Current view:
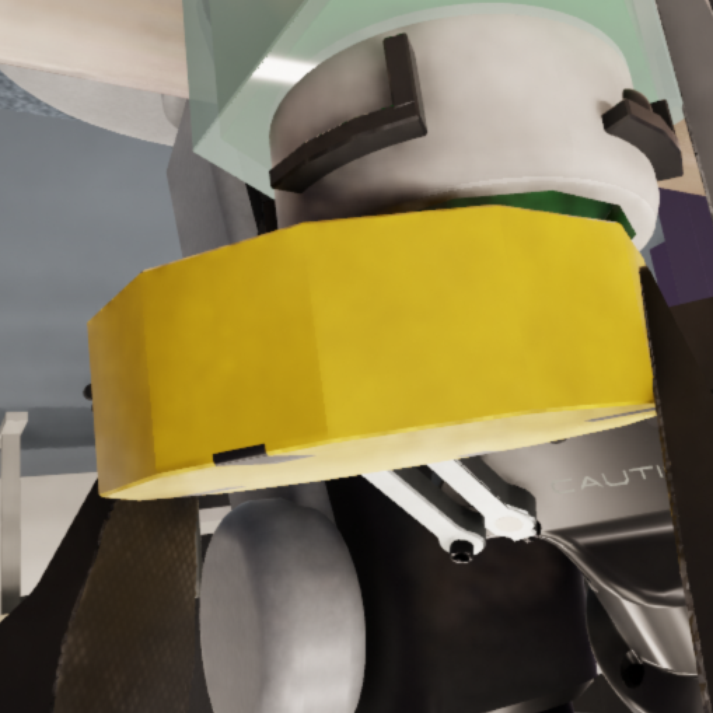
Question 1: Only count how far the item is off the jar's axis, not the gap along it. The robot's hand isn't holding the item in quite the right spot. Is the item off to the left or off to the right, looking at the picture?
It's off to the left.
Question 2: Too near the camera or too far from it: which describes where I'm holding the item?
Too near the camera.
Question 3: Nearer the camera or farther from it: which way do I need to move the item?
Farther from it.
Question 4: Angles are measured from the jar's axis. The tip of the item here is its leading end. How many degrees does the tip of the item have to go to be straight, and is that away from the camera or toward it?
4.5°, away from the camera
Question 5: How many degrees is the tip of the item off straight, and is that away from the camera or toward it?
4.5°, toward the camera
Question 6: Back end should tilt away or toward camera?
toward
